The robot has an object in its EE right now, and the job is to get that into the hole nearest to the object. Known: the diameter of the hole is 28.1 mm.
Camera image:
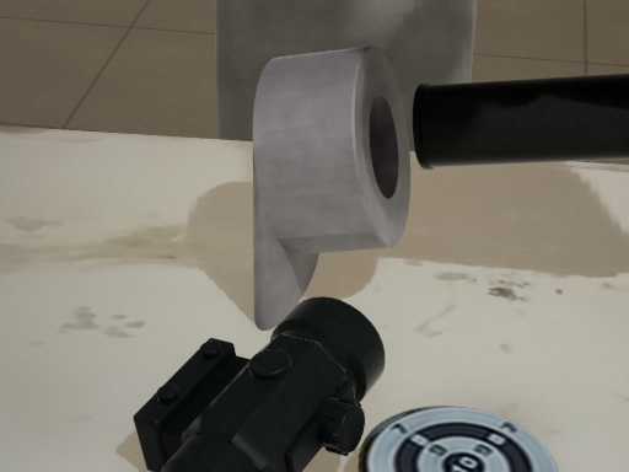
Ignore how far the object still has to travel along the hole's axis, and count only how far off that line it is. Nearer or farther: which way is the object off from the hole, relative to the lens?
Farther
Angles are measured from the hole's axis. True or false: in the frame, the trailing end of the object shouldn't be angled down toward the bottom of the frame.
True
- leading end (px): [422, 126]
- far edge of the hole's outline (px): [397, 145]
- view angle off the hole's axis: 74 degrees
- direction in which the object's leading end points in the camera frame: [-0.95, 0.03, 0.32]
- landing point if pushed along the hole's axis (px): [385, 130]
